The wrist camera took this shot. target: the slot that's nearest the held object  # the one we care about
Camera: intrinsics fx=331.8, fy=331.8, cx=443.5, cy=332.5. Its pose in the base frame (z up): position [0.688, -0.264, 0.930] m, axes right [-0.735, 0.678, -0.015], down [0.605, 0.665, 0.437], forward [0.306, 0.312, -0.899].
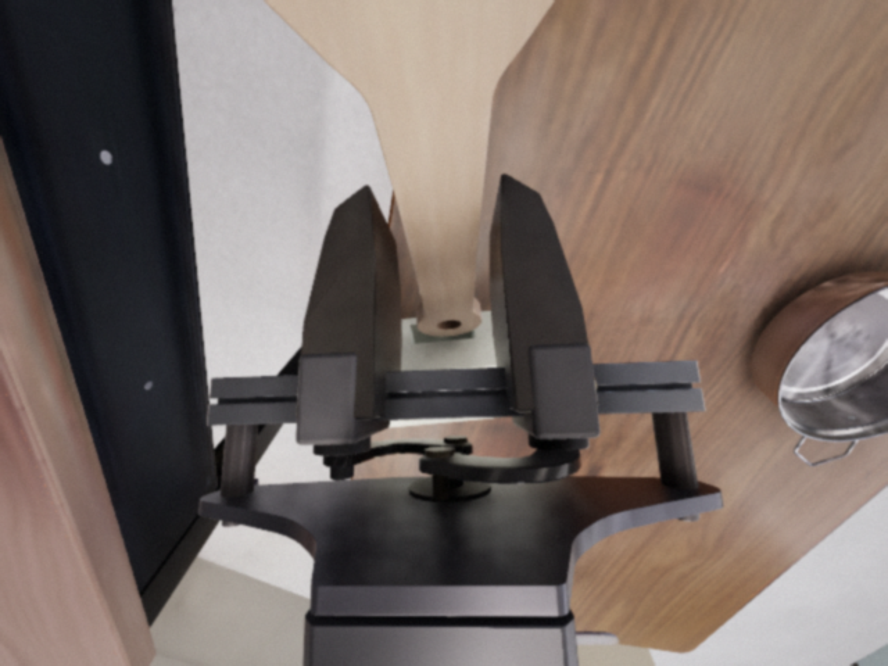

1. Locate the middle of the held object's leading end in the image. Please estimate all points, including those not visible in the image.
(449, 328)
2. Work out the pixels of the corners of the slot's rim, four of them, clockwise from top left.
(409, 325), (472, 319), (475, 338), (410, 344)
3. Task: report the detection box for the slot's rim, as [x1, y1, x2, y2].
[409, 319, 475, 344]
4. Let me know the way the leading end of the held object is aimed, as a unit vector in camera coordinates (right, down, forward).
[0.05, 0.34, 0.94]
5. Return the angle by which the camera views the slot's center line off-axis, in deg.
34°
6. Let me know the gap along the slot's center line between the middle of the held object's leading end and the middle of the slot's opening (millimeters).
4.8 mm
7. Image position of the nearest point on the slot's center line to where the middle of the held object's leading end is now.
(441, 325)
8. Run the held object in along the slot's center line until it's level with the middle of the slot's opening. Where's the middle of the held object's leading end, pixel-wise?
(450, 334)
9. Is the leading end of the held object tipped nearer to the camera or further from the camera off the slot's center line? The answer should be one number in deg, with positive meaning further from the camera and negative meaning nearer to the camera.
13
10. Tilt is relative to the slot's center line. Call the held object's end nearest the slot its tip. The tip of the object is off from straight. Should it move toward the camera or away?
toward
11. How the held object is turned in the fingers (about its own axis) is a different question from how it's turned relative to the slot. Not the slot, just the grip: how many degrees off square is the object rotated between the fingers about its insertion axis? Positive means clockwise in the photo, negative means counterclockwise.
-4°
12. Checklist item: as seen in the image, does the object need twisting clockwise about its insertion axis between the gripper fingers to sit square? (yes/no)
Yes
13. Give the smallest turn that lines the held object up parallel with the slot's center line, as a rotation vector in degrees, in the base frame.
[11, -8, 1]
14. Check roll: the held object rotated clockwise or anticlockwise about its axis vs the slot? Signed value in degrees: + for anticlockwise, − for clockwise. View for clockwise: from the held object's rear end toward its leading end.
0
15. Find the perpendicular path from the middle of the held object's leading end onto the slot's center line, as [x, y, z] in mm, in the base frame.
[2.2, -3.0, -1.7]
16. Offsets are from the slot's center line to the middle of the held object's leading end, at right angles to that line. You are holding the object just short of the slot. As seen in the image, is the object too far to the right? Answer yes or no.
Yes
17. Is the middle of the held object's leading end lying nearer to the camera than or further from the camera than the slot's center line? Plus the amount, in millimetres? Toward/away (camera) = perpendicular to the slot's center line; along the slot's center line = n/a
nearer, 2.2 mm
